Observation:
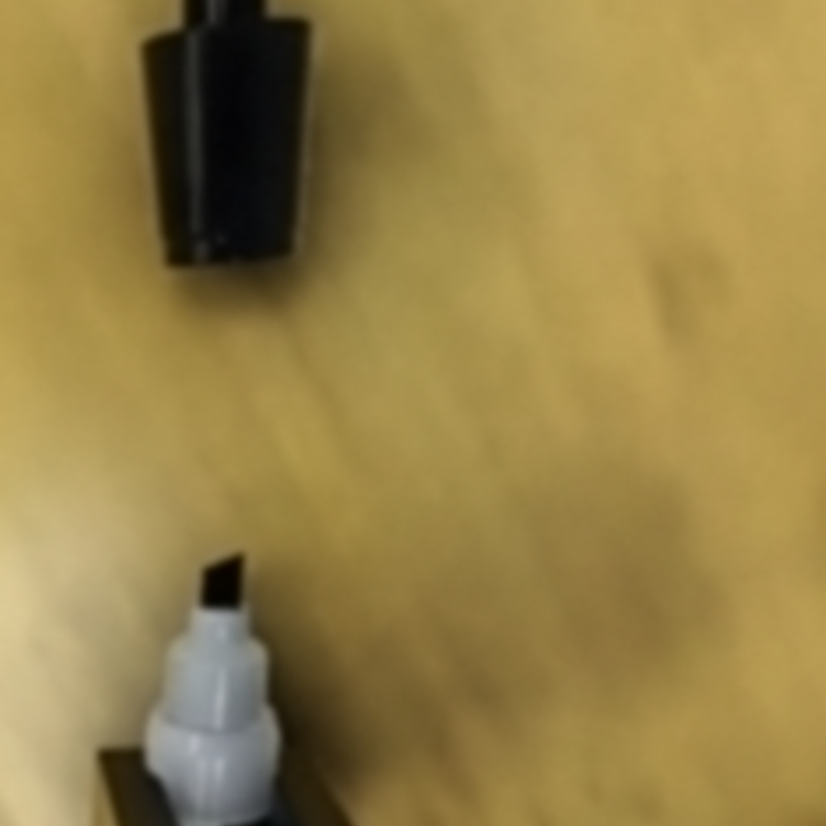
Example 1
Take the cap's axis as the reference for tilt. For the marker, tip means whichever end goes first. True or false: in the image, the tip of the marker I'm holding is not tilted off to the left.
True
